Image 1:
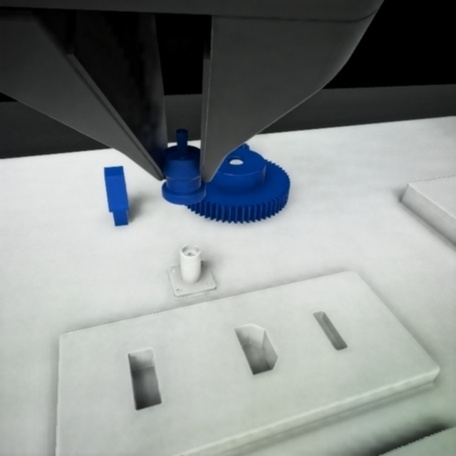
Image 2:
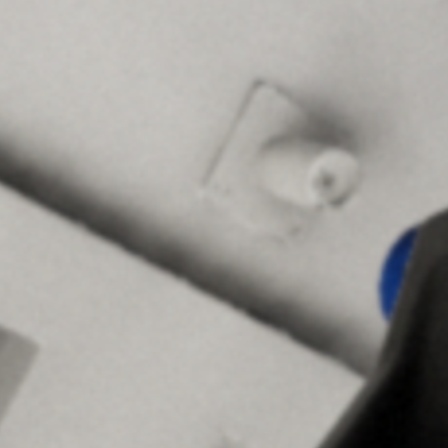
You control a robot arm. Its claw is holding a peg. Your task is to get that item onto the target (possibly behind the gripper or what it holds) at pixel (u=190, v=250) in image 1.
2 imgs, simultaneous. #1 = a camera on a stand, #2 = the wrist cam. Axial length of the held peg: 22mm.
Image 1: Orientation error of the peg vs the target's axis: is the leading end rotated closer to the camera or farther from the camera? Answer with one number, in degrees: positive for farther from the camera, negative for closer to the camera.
-2
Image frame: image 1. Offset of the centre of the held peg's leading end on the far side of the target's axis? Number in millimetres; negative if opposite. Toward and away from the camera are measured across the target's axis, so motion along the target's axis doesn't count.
-9.8
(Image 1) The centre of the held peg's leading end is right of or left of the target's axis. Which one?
Left
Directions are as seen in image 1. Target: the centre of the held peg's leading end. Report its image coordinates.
x=184, y=194
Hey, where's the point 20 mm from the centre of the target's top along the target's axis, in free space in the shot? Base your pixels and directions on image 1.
x=189, y=208
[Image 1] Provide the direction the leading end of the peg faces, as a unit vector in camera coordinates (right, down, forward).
[-0.03, 0.82, 0.57]
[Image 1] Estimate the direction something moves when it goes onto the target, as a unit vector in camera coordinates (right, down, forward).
[-0.04, 0.80, 0.60]
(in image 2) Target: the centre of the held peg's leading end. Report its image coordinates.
x=430, y=282
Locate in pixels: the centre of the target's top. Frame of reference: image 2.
x=337, y=181
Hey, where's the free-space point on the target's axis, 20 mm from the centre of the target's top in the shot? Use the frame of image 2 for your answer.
x=426, y=205
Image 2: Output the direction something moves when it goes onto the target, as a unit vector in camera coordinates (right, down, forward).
[-0.53, -0.07, 0.84]
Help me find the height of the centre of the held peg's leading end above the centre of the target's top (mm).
32.2 mm
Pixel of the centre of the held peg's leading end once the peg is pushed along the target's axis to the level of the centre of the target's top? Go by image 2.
x=283, y=233
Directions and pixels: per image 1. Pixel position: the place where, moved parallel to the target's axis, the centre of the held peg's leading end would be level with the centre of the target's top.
x=186, y=267
